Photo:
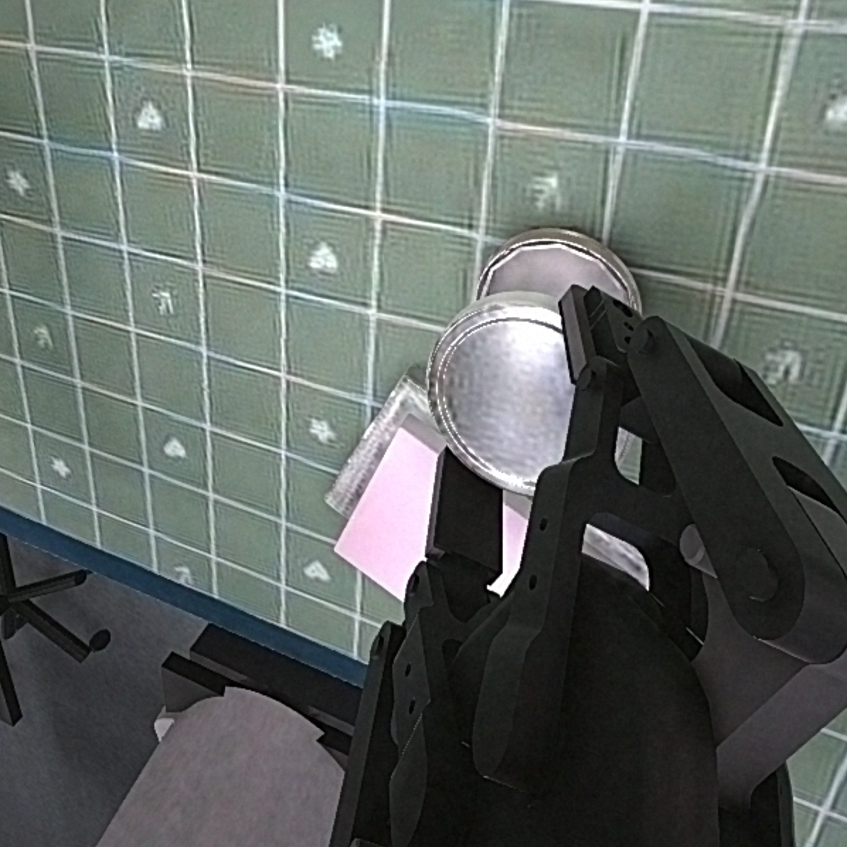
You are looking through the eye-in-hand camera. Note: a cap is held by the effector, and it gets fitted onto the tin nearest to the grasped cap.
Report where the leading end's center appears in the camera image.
(530, 388)
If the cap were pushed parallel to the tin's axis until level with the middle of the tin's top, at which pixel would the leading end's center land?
(551, 324)
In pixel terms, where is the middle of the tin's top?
(553, 315)
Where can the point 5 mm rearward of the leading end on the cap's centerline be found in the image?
(527, 396)
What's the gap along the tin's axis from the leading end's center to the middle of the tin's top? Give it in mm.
39.5 mm
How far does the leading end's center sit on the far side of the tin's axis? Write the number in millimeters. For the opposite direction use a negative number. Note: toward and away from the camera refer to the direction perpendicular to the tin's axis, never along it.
4.0
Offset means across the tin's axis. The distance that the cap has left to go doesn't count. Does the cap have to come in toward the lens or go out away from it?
in
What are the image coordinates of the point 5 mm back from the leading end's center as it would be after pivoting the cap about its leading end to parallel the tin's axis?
(527, 397)
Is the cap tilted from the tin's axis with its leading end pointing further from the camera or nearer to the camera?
further
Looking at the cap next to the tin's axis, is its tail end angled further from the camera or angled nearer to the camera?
nearer
